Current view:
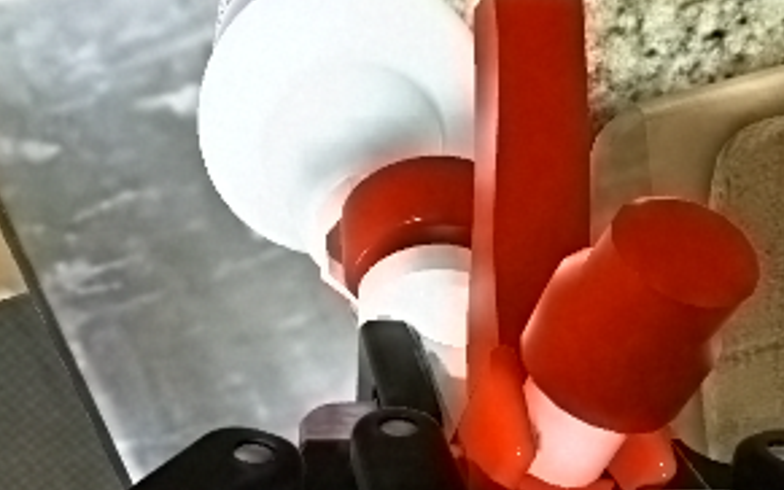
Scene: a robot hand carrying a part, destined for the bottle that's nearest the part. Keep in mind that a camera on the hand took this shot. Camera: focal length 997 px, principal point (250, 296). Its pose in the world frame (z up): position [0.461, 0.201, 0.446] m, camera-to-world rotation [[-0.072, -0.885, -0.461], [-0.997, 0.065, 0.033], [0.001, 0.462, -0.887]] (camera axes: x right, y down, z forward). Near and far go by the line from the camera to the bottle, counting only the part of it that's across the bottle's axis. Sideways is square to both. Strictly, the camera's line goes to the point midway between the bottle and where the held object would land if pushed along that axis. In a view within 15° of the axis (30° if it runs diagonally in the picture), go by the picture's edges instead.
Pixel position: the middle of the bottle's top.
(381, 249)
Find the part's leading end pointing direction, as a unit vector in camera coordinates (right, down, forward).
[0.02, -0.79, 0.61]
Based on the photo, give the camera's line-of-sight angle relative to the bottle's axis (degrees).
26
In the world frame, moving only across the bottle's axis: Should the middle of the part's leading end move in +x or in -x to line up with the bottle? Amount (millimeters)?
12 mm -x
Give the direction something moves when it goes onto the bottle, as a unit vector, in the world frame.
[0.00, 0.00, -1.00]
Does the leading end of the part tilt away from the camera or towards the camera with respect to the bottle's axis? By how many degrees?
23° towards
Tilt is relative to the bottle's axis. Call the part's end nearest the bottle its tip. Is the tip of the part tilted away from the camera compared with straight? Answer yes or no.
no
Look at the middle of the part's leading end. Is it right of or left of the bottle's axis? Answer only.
Right
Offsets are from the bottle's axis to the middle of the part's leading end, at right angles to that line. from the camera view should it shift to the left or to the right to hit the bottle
to the left
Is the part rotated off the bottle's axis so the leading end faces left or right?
Right
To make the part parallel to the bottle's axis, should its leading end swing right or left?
Left
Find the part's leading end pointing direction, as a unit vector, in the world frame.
[0.42, -0.05, -0.91]
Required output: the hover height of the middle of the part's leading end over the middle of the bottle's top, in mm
13
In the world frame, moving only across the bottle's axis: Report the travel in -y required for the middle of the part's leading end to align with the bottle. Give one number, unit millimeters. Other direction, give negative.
-7
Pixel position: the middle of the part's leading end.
(426, 216)
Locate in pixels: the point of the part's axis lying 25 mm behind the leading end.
(439, 321)
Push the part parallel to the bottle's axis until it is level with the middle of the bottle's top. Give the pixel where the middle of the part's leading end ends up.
(416, 192)
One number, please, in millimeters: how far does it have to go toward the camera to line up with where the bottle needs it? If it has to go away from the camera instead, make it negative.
-10 mm
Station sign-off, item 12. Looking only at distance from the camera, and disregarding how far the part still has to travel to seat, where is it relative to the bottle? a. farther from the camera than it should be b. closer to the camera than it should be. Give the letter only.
b
